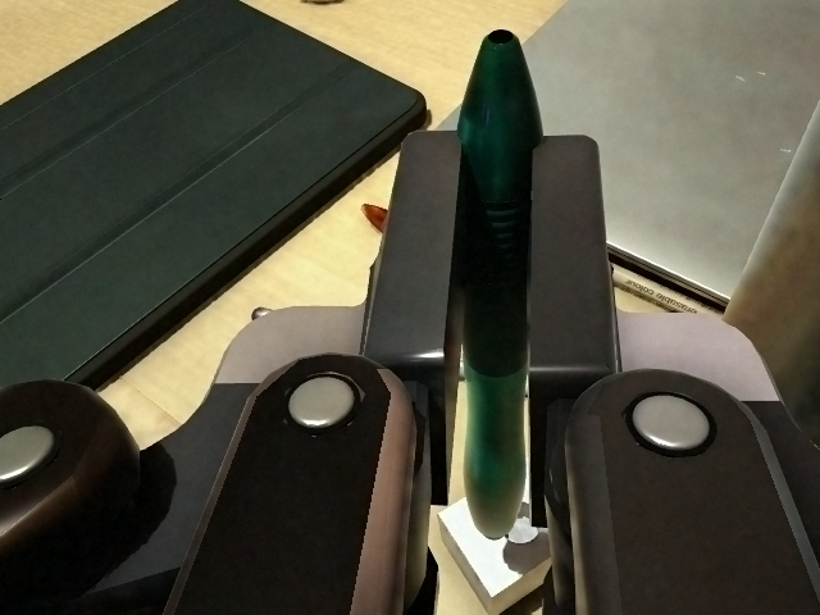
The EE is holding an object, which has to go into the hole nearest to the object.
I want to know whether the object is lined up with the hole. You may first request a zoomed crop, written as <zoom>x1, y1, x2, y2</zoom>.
<zoom>390, 415, 590, 615</zoom>
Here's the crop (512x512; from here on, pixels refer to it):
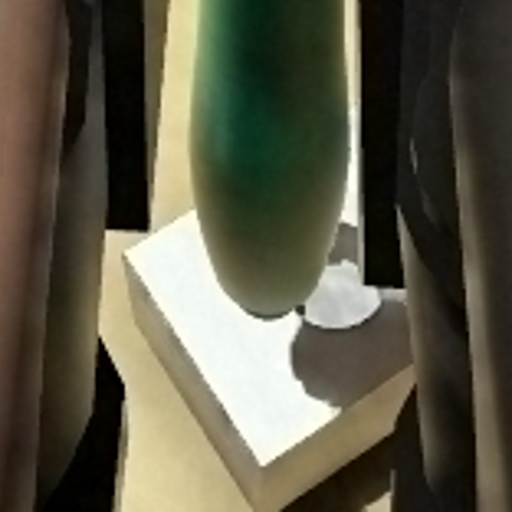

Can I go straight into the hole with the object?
No. Move the object 6.9 mm right and 9.0 mm farther from the camera. Then slide it straight in.

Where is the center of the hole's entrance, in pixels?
(332, 272)

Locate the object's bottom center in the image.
(266, 290)

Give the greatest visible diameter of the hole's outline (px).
112 px

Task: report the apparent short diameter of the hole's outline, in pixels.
105 px

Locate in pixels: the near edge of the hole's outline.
(329, 327)

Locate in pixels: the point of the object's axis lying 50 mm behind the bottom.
(269, 85)

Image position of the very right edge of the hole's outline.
(387, 278)

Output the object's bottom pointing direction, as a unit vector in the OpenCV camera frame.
[0.09, 0.59, 0.80]

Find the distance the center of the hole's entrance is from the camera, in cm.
21.3 cm

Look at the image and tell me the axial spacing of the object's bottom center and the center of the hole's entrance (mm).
20.1 mm

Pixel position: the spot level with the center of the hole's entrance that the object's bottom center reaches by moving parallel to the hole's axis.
(266, 345)
